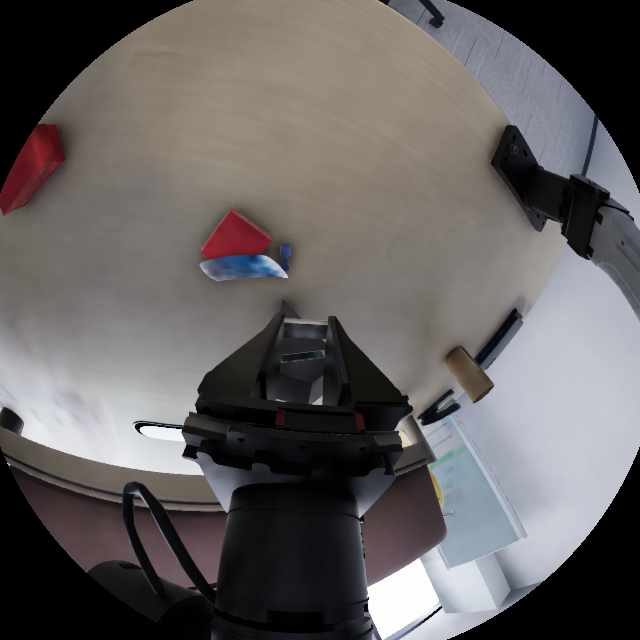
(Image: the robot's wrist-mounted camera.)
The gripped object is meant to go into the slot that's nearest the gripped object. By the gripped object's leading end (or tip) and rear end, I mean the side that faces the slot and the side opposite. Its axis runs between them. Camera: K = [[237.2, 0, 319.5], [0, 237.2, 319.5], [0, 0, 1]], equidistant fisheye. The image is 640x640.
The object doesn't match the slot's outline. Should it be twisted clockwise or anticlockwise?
anticlockwise
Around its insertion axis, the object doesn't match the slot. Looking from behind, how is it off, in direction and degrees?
Clockwise by 11°
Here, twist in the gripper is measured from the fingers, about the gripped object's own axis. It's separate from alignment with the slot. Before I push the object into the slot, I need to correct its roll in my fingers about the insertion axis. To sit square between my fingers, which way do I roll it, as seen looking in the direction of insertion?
Clockwise
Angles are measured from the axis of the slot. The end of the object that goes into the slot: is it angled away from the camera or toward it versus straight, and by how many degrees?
Toward the camera, 7°
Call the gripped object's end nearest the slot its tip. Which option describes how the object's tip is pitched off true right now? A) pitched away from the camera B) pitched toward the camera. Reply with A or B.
B
